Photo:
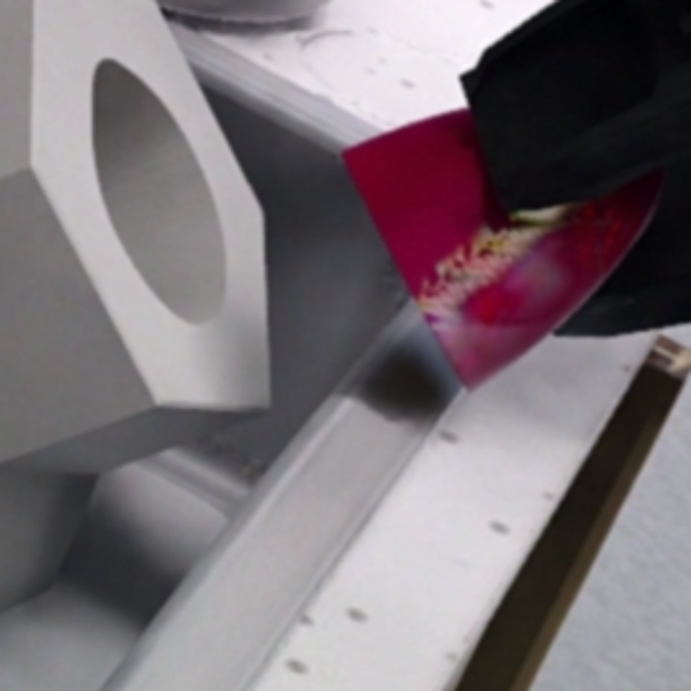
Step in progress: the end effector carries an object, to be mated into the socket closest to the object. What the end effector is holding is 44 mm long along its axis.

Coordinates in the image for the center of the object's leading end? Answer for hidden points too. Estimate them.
[405, 273]
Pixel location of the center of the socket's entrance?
[157, 190]
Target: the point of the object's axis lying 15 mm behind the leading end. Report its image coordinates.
[490, 227]
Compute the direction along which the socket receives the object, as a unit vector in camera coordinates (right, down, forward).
[-0.89, 0.34, 0.31]
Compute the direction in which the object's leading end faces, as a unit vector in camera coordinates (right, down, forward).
[-0.88, 0.47, 0.00]
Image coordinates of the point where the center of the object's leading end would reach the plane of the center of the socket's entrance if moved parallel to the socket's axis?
[210, 344]
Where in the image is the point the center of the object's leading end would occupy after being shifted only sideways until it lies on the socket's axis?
[350, 116]
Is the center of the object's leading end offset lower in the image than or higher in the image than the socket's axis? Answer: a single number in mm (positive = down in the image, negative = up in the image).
26
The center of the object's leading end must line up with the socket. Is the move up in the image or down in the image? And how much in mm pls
26 mm up
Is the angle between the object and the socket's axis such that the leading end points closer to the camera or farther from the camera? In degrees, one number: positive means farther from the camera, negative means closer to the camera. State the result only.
-17
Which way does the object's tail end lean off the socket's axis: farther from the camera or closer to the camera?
Farther
